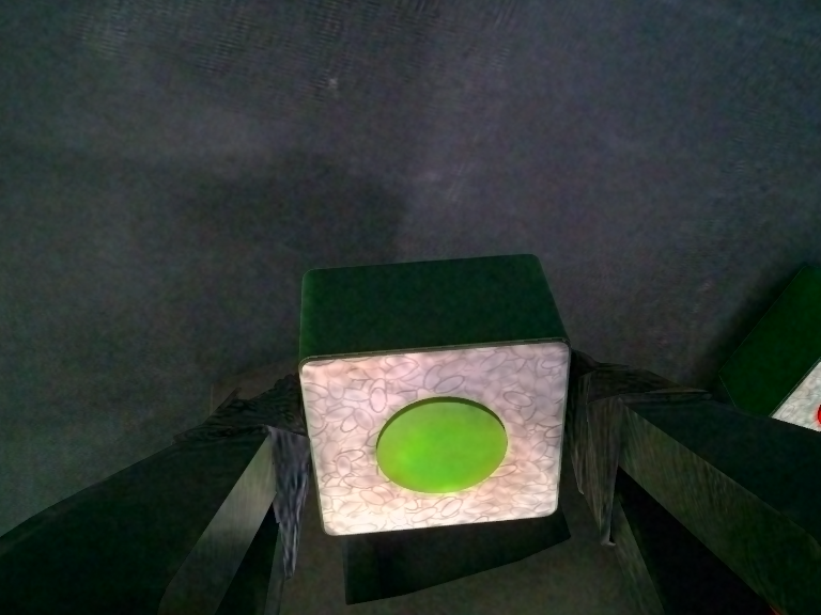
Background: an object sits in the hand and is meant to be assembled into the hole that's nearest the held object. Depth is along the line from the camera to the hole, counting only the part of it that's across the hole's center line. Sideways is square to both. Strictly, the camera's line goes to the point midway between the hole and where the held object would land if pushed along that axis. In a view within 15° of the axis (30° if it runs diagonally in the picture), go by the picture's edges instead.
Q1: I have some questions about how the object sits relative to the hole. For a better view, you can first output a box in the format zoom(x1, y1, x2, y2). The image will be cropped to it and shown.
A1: zoom(160, 105, 670, 615)
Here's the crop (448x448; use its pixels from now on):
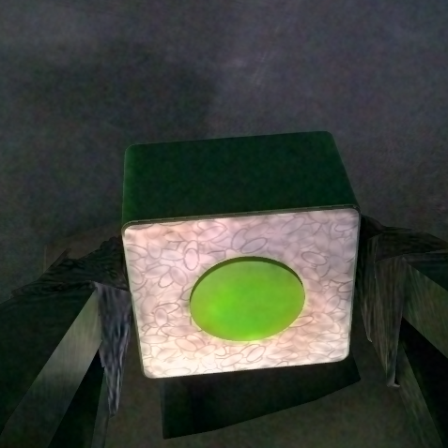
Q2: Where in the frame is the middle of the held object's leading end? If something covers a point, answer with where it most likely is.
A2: (240, 327)
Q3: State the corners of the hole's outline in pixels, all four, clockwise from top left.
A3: (154, 338), (331, 283), (363, 386), (163, 445)
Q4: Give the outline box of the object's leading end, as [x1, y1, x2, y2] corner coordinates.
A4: [142, 279, 348, 380]
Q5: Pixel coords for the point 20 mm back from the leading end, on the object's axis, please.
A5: (237, 249)
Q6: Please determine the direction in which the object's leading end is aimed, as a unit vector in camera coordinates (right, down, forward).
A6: [0.04, 0.79, 0.61]
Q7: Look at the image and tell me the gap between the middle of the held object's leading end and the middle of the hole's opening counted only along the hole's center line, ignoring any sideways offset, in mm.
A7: 14
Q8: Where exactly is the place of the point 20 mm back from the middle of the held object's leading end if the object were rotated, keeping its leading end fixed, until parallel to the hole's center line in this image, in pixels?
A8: (206, 262)
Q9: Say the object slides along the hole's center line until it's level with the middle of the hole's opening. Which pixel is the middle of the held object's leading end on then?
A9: (260, 365)
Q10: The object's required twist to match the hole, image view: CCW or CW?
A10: CCW
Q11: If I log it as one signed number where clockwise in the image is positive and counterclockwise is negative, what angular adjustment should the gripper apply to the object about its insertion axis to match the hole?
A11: -2°
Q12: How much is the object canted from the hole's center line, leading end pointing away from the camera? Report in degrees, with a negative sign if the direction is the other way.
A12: 0
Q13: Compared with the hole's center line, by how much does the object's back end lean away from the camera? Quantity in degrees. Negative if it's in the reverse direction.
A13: 0
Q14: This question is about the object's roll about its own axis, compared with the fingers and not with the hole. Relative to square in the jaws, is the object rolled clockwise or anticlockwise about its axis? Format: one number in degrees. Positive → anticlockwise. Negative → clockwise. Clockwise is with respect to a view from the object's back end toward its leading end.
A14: 1
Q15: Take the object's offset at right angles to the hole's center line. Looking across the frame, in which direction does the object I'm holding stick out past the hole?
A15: To the right.
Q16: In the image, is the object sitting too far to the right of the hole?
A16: Yes
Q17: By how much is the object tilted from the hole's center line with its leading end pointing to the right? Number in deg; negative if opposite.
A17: -17
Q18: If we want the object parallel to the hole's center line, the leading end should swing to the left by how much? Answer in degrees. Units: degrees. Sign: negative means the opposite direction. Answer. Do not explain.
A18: -17
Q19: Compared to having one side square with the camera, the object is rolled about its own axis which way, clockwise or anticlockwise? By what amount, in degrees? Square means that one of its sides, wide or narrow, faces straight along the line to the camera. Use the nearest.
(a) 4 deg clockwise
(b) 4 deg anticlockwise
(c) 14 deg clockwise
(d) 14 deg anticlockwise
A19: b
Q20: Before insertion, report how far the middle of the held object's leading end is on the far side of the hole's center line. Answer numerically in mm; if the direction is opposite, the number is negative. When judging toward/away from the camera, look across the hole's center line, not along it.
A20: -2
